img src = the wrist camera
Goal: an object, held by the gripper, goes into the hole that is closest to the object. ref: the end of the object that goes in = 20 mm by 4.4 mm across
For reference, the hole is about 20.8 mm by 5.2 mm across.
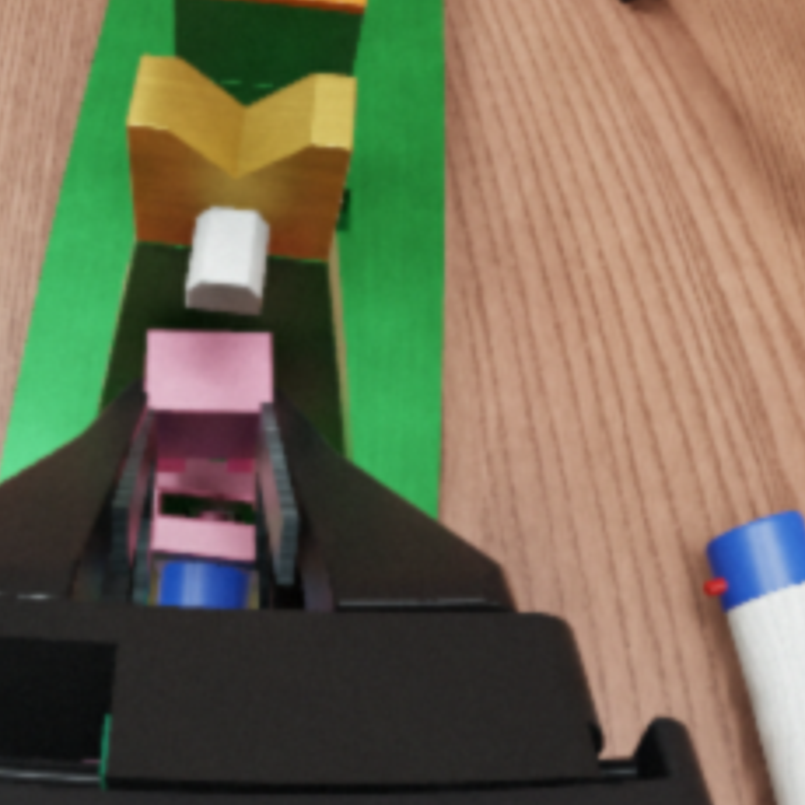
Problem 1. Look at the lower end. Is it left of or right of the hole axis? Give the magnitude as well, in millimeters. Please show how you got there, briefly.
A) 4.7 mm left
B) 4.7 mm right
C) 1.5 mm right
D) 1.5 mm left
Lower end at (205, 466), hole at (211, 507)
Gap along the axis ≈ 5.2 mm
Pushed straight in, it lands at (205, 475)
Its miss has a component of 7.5 px left
Scale that way ≈ 4.96 px/mm
Offset = 7.5 / 4.96 = 1.5 mm
=> D

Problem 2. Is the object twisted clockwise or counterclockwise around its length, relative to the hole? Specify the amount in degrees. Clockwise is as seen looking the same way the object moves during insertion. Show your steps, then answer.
Across its lower end, its midline runs from (156, 466) to (254, 467)
Matched to the hole, that would run from (157, 461) to (254, 472)
So it's rolled about 6° counterclockwise
=> counterclockwise, 6°

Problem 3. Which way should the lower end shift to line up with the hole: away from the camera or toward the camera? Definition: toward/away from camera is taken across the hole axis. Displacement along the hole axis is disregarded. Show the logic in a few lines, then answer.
Lower end at (205, 466), hole at (211, 507)
Gap along the axis ≈ 5.2 mm
Pushed straight in, it lands at (205, 475)
Its miss has a component of 32.0 px away from the camera
Scale that way ≈ 4.7 px/mm
Offset = 32.0 / 4.7 = 6.8 mm
=> toward

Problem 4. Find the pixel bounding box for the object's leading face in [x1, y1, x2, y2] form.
[156, 457, 254, 476]

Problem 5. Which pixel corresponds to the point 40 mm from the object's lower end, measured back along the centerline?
(208, 383)

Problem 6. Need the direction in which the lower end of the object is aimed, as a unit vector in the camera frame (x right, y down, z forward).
[-0.06, 0.43, 0.90]

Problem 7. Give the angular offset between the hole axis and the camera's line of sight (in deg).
18°

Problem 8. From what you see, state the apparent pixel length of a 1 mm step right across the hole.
5.0
